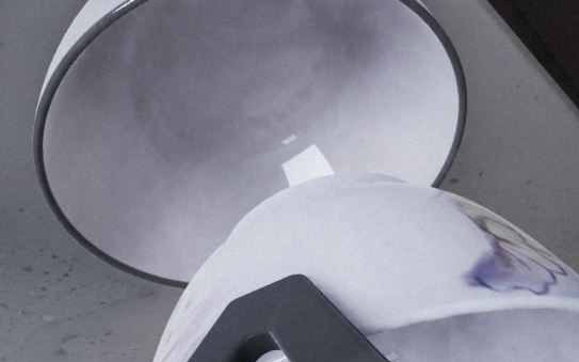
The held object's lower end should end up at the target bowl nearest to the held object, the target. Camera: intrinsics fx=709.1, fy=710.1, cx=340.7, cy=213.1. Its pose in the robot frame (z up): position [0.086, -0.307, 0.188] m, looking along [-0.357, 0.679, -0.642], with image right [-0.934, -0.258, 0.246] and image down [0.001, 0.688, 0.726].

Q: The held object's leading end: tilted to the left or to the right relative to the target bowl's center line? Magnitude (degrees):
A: 0°
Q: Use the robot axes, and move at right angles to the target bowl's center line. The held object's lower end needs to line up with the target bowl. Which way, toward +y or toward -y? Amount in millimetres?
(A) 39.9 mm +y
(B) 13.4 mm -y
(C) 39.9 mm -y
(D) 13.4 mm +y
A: B
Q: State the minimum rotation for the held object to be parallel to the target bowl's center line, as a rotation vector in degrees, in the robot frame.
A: [1, 0, 0]
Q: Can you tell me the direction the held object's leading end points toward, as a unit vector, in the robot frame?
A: [0.01, -0.01, -1.00]
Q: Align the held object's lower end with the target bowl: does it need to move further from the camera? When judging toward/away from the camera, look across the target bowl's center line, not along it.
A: no
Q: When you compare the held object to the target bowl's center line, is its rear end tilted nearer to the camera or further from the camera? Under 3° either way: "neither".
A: neither
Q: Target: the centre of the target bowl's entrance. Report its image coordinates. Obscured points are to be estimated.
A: (265, 160)
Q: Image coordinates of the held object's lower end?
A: (330, 249)
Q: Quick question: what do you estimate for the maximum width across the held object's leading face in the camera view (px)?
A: 221 px
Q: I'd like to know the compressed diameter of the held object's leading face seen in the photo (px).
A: 133 px
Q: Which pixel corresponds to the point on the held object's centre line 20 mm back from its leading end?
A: (349, 312)
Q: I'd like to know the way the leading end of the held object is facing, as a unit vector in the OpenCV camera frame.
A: [-0.25, -0.73, 0.63]
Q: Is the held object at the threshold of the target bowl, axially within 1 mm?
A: no
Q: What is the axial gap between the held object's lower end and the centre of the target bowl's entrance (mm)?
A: 19.0 mm
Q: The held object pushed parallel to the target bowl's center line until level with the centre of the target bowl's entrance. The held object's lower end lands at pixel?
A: (314, 197)
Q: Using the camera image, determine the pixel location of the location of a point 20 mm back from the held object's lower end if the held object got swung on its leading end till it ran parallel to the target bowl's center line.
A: (349, 311)
